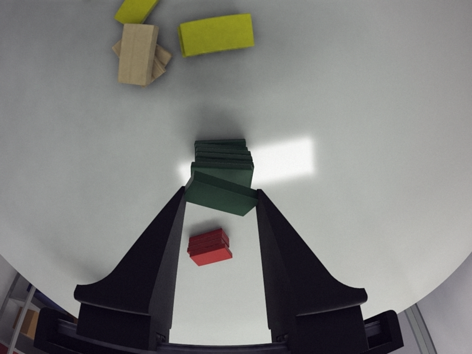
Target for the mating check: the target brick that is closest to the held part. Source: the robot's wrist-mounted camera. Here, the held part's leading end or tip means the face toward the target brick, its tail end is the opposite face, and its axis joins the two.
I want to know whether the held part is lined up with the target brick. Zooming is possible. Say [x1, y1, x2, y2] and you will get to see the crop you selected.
[170, 100, 300, 230]
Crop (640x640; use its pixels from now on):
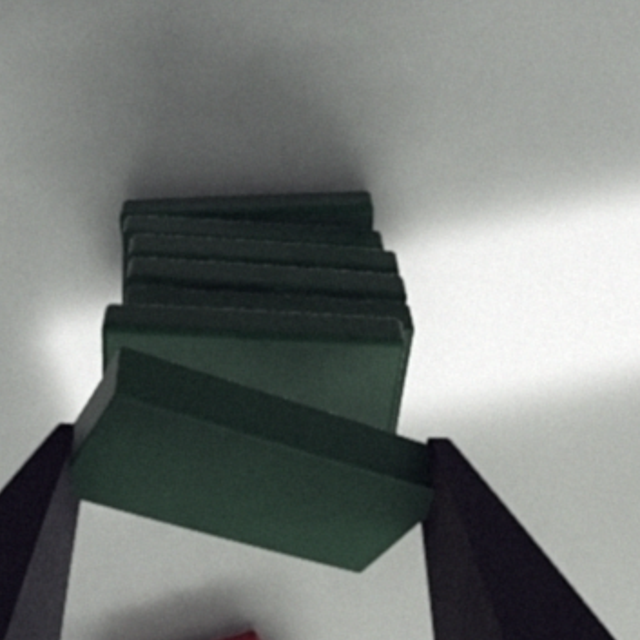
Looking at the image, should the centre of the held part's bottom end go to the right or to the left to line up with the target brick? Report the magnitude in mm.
0 mm
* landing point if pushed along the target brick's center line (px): (252, 343)
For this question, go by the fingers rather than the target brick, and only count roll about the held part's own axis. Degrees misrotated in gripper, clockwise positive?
+24°
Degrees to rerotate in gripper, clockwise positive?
-24°
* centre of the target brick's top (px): (249, 397)
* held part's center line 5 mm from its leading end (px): (252, 482)
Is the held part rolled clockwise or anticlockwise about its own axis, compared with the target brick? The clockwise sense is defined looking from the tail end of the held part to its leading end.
clockwise
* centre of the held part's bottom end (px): (252, 447)
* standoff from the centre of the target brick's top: 23 mm
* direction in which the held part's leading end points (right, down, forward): [-0.03, -0.78, 0.63]
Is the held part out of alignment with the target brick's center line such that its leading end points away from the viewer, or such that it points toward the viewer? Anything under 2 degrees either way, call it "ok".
toward
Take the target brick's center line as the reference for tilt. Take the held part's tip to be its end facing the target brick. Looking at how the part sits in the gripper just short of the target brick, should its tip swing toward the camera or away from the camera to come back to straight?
Its tip should swing 16° away from the camera.
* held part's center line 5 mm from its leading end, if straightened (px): (252, 474)
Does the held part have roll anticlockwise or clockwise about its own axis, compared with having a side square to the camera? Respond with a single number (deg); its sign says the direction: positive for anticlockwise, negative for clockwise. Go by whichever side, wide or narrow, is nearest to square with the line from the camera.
-26
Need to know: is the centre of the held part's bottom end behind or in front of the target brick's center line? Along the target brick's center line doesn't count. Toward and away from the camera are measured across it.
in front
